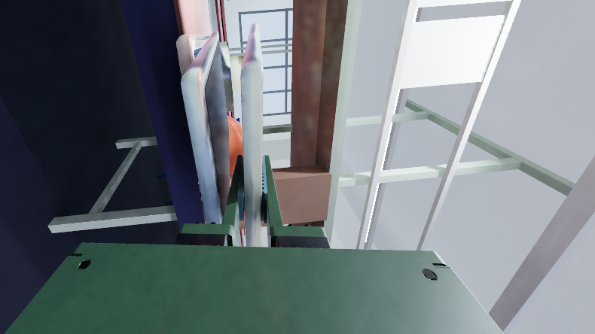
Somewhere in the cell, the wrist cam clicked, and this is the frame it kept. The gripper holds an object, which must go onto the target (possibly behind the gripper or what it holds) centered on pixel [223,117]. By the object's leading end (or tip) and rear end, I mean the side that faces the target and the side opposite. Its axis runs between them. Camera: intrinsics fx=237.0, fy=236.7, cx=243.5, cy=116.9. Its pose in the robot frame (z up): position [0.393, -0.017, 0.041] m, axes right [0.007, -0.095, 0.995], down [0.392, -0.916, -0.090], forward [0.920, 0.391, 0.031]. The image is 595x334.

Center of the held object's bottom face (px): (249,113)
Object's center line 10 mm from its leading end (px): (258,113)
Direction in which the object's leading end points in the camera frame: [-1.00, 0.00, 0.05]
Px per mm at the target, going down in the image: 0.8
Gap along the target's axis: 33.1 mm
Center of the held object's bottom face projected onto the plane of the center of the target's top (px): (222,115)

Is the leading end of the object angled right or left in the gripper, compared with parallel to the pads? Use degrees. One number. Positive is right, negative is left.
-90

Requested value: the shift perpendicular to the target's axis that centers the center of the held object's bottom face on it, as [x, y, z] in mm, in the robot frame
[10.1, 2.3, 0.0]

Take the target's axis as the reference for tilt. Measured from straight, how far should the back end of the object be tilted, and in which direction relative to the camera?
5°, away from the camera

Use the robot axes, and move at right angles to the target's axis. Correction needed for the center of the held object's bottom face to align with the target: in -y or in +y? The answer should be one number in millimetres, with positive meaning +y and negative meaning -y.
2.3

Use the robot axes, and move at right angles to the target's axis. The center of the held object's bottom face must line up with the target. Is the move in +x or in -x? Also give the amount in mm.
Can't tell exactly from this view: probably between 4.0 mm +x and 17.0 mm +x. I'd look again from closer, or from another side.

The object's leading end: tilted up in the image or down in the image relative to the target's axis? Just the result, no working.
Up

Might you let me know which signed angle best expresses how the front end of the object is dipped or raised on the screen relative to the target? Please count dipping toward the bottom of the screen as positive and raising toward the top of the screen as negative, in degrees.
-5°

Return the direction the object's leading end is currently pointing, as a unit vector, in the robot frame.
[0.04, 0.11, -0.99]

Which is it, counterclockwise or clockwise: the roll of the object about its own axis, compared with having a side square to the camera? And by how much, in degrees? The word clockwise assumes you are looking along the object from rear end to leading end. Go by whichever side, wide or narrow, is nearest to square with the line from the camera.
Counterclockwise, 24°
